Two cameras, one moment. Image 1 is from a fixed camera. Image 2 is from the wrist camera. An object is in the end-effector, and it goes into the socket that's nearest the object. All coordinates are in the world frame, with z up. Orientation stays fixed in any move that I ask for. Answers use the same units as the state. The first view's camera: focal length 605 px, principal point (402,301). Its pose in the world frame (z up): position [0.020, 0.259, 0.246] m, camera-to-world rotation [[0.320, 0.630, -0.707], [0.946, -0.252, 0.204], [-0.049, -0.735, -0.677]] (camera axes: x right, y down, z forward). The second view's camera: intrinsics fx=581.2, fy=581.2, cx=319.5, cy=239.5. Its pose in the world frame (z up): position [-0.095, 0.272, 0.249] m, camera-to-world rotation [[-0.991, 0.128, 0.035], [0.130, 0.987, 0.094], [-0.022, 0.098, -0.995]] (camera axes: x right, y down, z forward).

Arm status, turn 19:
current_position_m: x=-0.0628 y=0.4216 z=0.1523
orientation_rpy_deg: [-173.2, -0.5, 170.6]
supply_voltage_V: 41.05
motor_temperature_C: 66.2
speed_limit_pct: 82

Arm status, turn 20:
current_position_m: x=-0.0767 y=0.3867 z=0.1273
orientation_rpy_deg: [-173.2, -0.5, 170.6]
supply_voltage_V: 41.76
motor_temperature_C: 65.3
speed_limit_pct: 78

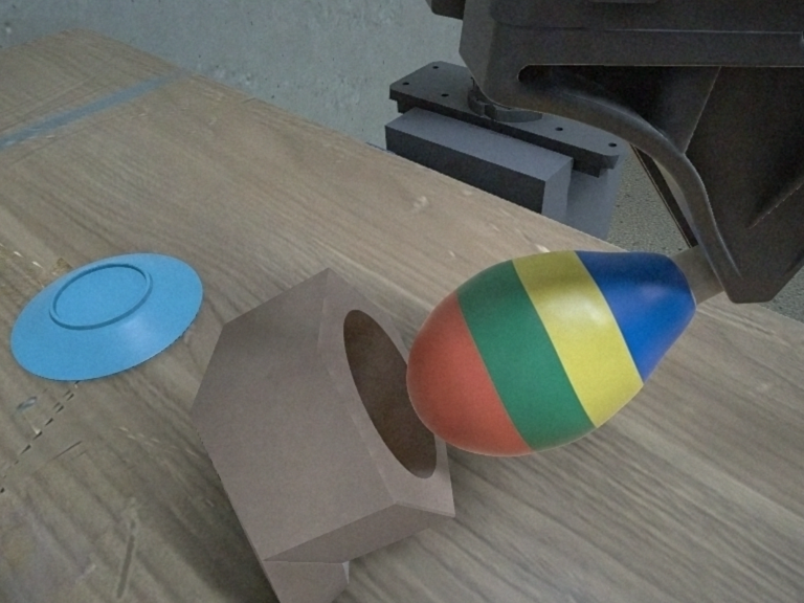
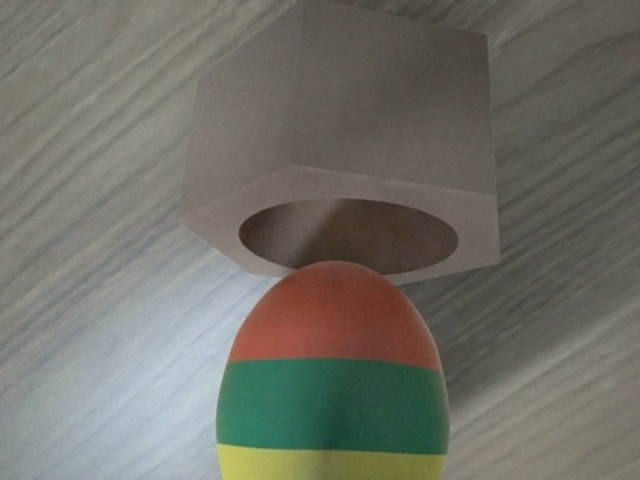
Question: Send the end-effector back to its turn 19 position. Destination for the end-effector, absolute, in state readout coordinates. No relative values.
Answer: x=-0.0628 y=0.4216 z=0.1523
